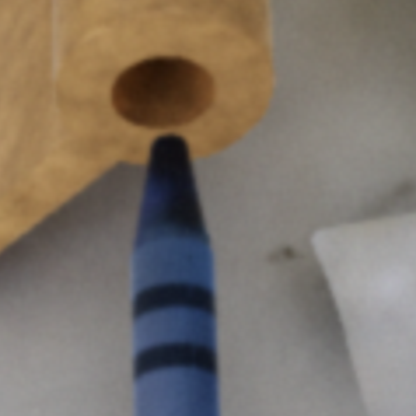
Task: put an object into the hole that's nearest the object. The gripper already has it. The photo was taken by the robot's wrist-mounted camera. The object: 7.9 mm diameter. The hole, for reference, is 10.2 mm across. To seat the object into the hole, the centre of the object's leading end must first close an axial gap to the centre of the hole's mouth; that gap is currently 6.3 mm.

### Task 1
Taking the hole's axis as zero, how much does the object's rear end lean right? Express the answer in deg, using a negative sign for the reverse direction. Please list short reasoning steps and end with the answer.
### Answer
Leading end at (168, 140)
20 mm back along its center line: (174, 330)
If it were straight, that would be at (173, 310)
The difference has a component of 0.2 px right
At about 10.91 px/mm, that's 0.2 / 10.91 = 0.0 mm
Its rear end leans asin(0.0 / 20) = 0° that way
So: 0
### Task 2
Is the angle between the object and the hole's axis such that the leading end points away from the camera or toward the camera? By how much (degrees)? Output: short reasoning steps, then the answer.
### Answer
Leading end at (168, 140)
20 mm back along its center line: (174, 330)
If it were straight, that would be at (173, 310)
The difference has a component of 23.2 px away from the camera
At about 6.38 px/mm, that's 23.2 / 6.38 = 3.6 mm
Its rear end leans asin(3.6 / 20) = 10° that way, so its leading end points toward the camera
So: toward, 10 deg
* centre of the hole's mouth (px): (163, 93)
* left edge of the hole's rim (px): (110, 97)
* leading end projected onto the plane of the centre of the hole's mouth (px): (167, 91)
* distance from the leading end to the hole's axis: 0.5 mm
